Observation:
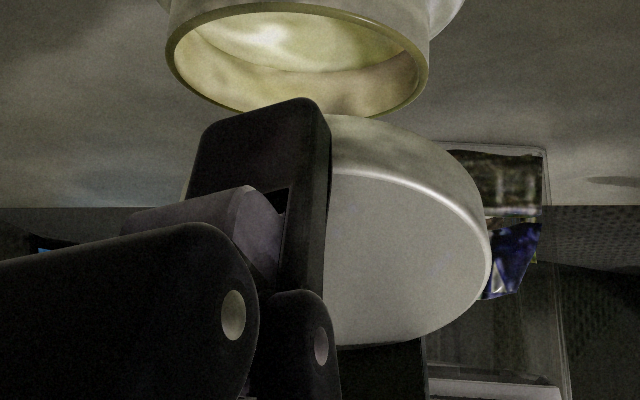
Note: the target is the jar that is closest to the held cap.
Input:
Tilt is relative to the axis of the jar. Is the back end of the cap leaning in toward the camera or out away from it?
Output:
toward
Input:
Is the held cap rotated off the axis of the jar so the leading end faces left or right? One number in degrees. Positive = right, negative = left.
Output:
0
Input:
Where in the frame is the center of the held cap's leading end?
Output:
(330, 228)
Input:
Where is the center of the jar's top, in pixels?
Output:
(297, 79)
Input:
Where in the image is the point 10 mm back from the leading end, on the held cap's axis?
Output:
(328, 266)
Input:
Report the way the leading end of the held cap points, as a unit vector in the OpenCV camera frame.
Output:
[0.04, -0.75, 0.66]
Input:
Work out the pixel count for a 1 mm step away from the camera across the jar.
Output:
1.9
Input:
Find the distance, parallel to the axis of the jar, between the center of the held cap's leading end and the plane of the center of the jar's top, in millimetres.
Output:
34.2 mm
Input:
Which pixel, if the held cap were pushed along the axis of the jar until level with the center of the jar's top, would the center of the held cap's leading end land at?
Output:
(339, 81)
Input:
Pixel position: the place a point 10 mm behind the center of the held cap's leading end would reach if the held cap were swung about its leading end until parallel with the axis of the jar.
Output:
(327, 274)
